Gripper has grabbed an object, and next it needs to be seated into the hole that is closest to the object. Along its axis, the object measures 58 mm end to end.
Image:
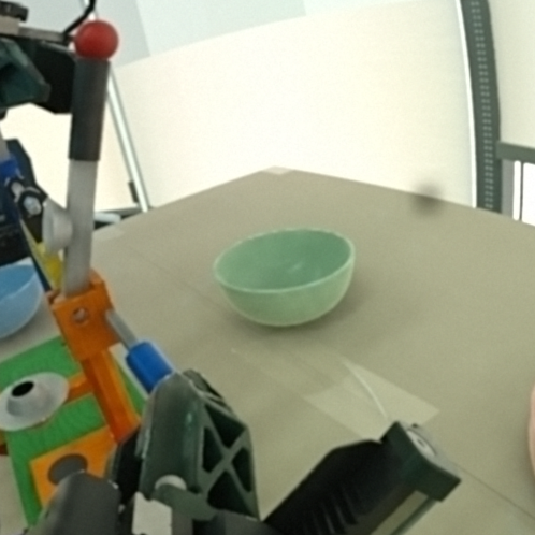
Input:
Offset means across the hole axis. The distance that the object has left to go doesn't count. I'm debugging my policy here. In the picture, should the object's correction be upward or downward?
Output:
Downward

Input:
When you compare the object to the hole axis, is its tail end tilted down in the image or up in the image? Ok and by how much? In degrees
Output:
19° down

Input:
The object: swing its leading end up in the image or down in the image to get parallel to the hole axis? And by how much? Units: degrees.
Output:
19° down

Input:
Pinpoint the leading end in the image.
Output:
(108, 312)

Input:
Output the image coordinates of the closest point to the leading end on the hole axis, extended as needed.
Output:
(81, 319)

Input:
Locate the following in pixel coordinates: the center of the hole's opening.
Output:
(80, 317)

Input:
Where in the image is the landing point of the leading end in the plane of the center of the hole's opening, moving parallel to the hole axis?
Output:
(106, 310)

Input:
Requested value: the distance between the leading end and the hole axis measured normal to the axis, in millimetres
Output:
10.9
